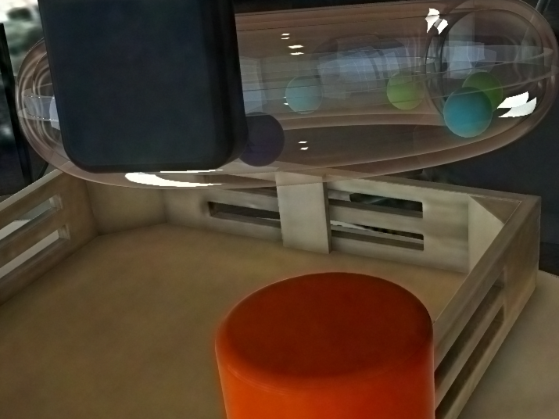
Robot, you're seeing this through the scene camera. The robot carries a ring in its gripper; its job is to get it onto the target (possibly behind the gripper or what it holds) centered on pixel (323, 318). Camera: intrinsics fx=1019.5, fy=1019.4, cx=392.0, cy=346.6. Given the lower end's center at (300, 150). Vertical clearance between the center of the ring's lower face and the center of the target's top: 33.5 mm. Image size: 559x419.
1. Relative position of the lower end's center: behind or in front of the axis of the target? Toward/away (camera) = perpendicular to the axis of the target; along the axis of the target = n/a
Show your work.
Lower end at (300, 150), target at (323, 318)
Gap along the axis ≈ 33.5 mm
Pushed straight on, it lands at (318, 325)
Its miss has a component of 6.1 px toward the viewer
Scale that way ≈ 2.92 px/mm
Offset = 6.1 / 2.92 = 2.1 mm
=> in front

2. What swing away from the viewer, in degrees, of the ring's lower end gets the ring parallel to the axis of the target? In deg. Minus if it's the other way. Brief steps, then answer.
If it were straight, the ring would be seen about 68° from end-on
It's seen about 82° from end-on
Its back end leans 82 - 68 = 14° away from the viewer, so its lower end points toward the viewer
=> 14
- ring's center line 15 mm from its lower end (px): (290, 54)
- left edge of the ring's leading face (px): (69, 170)
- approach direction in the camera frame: [0.05, 0.83, 0.55]
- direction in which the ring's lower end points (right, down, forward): [0.07, 0.94, 0.32]
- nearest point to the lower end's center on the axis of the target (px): (306, 145)
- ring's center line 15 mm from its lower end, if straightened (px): (291, 59)
